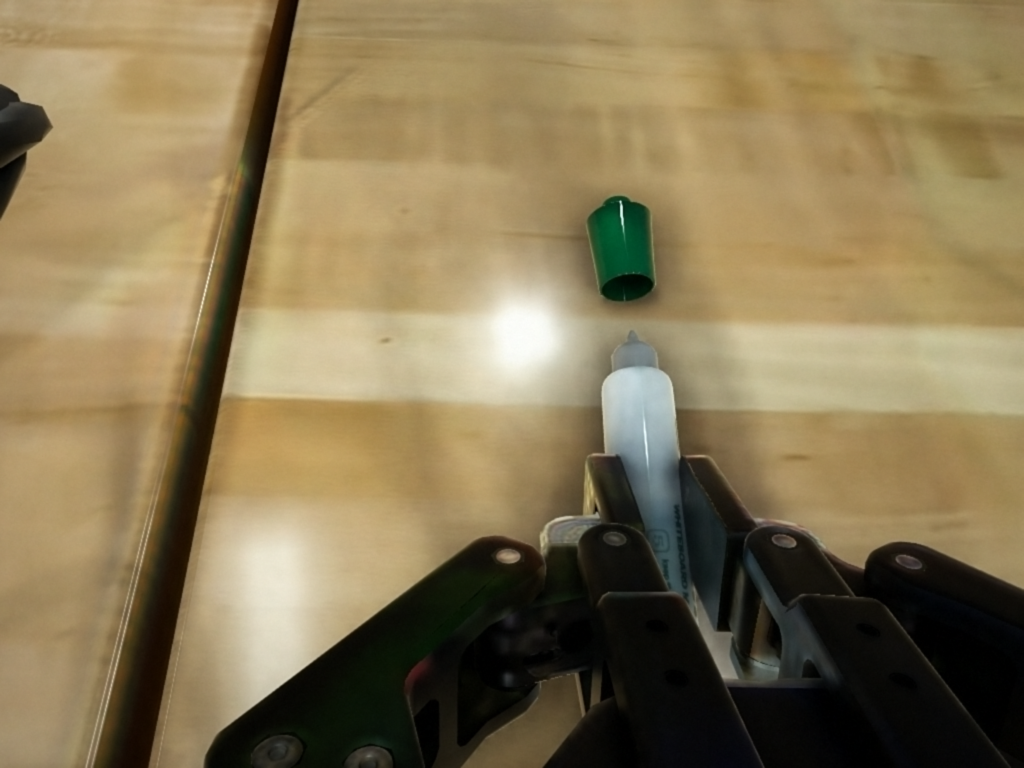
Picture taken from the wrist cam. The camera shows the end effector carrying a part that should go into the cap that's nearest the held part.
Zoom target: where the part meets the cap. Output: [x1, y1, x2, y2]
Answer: [500, 230, 760, 490]
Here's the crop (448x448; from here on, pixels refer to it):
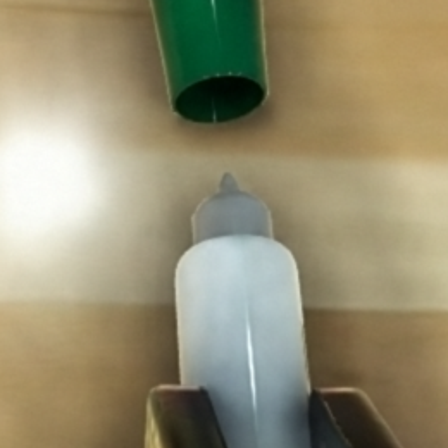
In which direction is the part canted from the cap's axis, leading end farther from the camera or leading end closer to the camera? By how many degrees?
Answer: 6 degrees farther
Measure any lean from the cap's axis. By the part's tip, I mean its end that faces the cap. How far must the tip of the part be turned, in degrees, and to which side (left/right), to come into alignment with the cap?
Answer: 2 degrees, left
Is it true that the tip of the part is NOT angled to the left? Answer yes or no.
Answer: yes
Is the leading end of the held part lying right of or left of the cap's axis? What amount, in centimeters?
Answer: 0.02 cm left
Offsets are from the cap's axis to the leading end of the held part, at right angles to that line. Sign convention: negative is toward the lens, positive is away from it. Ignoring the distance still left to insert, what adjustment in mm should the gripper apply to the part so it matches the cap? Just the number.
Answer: -2.2
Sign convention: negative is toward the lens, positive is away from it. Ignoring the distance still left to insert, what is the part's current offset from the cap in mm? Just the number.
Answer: 2.2
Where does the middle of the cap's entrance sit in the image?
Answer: (219, 99)
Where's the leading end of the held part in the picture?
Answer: (227, 174)
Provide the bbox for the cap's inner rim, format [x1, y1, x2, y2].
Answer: [175, 75, 263, 121]
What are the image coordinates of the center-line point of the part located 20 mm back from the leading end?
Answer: (236, 290)
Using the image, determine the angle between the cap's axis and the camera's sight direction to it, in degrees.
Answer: 60
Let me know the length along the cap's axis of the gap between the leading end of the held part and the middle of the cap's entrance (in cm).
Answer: 1.20
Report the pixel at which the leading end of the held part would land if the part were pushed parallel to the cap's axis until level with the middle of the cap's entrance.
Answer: (218, 106)
